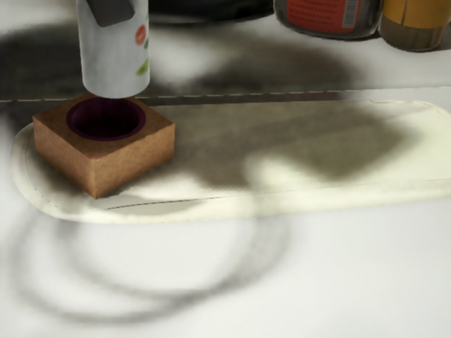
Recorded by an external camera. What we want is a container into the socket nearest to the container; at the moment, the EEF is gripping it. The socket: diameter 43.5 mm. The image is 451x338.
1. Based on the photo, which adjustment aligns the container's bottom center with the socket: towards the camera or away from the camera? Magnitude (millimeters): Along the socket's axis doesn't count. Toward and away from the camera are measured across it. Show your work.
Bottom at [116, 79], socket at [106, 118]
Gap along the axis ≈ 30.4 mm
Pushed straight in, it lands at [117, 120]
Its miss has a component of 2.1 px towards the camera
Scale that way ≈ 0.87 px/mm
Offset = 2.1 / 0.87 = 2.4 mm
So: Away, 2.4 mm
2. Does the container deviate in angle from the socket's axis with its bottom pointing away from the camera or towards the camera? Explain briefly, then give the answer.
Bottom at [116, 79]
30 mm back along its center line: [114, 37]
If it were straight, that would be at [115, 36]
The difference has a component of 0.9 px towards the camera
At about 0.81 px/mm, that's 0.9 / 0.81 = 1.1 mm
Its upper end leans asin(1.1 / 30) = 2° that way, so its bottom points away from the camera
So: Away
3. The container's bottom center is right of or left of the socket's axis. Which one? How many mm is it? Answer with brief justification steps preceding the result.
Bottom at [116, 79], socket at [106, 118]
Gap along the axis ≈ 30.4 mm
Pushed straight in, it lands at [117, 120]
Its miss has a component of 10.8 px right
Scale that way ≈ 1.57 px/mm
Offset = 10.8 / 1.57 = 6.9 mm
So: Right, 6.9 mm
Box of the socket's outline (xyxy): [72, 99, 140, 137]
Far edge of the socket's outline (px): [106, 99]
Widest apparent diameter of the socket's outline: 68 px
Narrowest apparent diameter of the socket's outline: 38 px
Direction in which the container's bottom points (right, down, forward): [-0.04, 0.77, 0.64]
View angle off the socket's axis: 56°
